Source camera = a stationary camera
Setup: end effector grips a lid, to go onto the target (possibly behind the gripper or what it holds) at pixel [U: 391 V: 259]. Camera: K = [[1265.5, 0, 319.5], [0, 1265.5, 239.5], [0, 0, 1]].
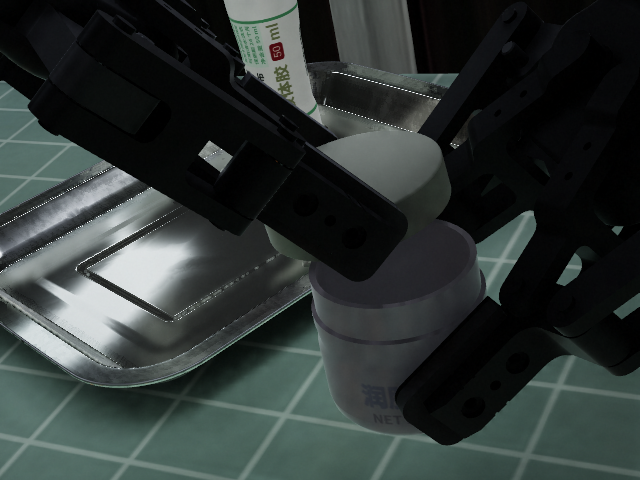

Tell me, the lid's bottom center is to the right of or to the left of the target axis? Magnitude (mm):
left, 6.1 mm
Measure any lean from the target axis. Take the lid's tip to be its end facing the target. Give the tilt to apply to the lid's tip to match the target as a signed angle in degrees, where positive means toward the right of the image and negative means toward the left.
-5°
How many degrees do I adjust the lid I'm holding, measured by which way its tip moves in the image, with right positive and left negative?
-5°
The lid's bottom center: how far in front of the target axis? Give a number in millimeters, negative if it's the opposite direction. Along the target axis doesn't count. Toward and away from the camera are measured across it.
-21.9
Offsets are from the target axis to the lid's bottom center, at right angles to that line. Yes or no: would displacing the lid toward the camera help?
Yes
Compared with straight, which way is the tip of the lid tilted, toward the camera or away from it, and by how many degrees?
Toward the camera, 3°
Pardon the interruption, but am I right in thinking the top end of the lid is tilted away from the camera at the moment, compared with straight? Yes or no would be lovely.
Yes
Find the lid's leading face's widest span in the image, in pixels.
189 px
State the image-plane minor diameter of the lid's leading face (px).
84 px
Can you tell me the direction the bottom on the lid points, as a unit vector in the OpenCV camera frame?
[0.28, 0.84, 0.46]
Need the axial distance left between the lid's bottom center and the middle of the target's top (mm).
4.3 mm
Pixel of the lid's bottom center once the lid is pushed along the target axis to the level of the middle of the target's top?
[361, 223]
